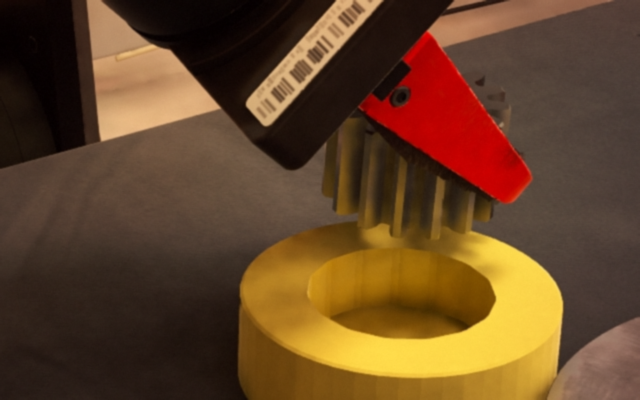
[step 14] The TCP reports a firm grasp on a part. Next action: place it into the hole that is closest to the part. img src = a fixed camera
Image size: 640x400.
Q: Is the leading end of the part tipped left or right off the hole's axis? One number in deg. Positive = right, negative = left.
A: -2
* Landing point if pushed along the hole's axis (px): (407, 234)
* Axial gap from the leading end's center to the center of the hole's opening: 10.9 mm
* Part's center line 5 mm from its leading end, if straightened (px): (411, 174)
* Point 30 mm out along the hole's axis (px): (408, 173)
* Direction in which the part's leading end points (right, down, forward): [-0.07, 0.85, 0.52]

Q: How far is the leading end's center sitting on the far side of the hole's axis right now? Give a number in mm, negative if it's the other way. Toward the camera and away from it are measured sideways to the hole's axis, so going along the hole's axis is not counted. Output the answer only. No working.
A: 28.9

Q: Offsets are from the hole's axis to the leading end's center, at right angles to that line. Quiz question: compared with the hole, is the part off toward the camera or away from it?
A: Away from it

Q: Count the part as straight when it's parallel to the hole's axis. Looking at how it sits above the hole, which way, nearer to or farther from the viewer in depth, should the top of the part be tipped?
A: Away from the viewer

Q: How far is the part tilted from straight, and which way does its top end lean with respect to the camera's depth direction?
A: 4 degrees, top end toward the camera
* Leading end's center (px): (410, 193)

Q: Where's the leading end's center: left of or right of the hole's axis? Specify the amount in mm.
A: Right, 0.7 mm

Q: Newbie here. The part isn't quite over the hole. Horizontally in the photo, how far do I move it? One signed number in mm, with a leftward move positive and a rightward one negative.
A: +0.7 mm
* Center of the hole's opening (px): (401, 292)
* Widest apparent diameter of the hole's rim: 188 px
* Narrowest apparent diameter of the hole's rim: 90 px
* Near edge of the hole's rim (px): (398, 339)
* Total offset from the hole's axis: 28.9 mm
